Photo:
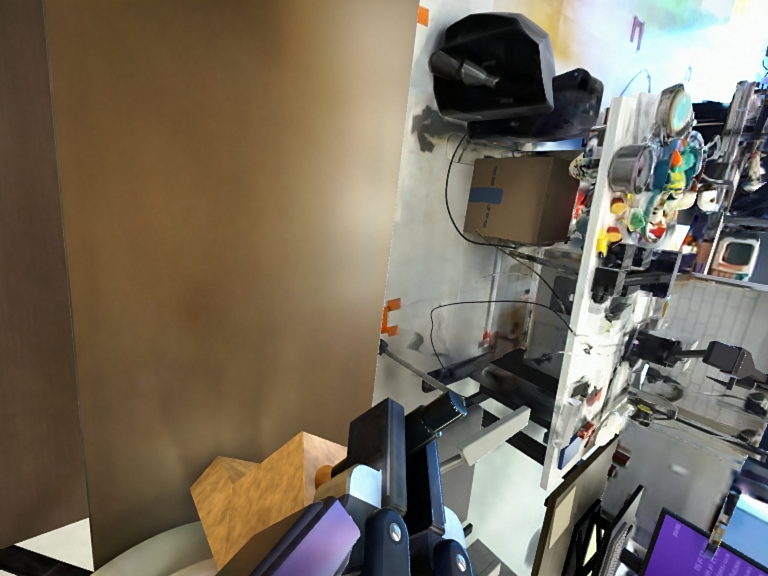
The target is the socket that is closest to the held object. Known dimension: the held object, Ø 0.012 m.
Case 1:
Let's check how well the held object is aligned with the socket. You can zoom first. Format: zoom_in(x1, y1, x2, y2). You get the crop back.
zoom_in(270, 390, 440, 560)
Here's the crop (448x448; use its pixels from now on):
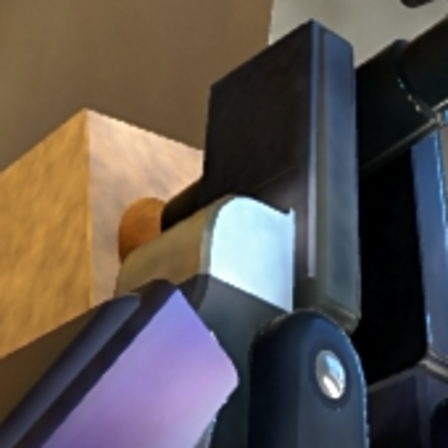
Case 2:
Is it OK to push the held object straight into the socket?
Yes. It's lined up and straight, so push it straight in.
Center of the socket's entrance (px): (163, 257)
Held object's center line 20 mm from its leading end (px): (289, 170)
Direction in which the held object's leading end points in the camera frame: [-0.72, 0.62, 0.31]
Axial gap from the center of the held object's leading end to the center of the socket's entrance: 7 mm
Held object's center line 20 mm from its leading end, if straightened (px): (290, 168)
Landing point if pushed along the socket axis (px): (155, 261)
